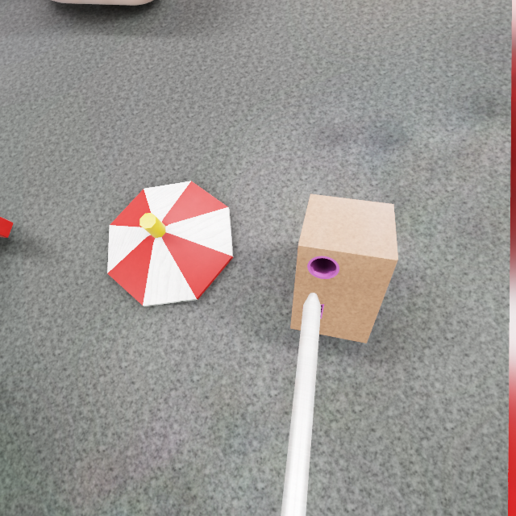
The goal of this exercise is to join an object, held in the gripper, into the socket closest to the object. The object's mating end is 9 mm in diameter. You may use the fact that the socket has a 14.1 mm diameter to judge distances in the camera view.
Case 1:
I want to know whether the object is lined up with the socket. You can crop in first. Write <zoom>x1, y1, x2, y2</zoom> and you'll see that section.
<zoom>250, 230, 380, 360</zoom>
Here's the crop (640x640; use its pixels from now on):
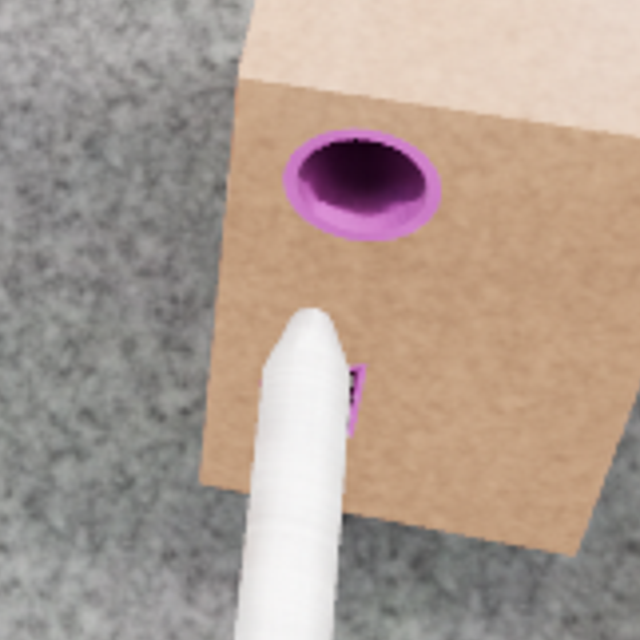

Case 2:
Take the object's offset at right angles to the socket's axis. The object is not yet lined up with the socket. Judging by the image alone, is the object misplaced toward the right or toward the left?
Toward the left

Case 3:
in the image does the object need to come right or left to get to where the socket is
right

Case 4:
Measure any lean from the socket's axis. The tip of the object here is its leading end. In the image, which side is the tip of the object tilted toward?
Left

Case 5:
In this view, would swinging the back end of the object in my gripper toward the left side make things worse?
No

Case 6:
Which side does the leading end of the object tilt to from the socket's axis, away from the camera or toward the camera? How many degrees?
toward, 11.2°

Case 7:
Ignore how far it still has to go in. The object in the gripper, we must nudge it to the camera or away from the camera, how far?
To the camera, 7.8 mm.

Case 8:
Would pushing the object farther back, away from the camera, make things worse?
Yes
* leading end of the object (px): (312, 316)
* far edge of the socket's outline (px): (354, 231)
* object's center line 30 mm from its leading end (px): (287, 583)
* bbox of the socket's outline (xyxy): [296, 138, 427, 232]
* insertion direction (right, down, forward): [0.24, -0.67, 0.71]
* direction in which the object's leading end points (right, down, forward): [0.17, -0.80, 0.57]
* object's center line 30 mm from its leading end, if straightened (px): (273, 551)
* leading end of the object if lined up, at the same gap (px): (348, 272)
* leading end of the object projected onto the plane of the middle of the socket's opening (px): (326, 231)
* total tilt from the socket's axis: 11.7°
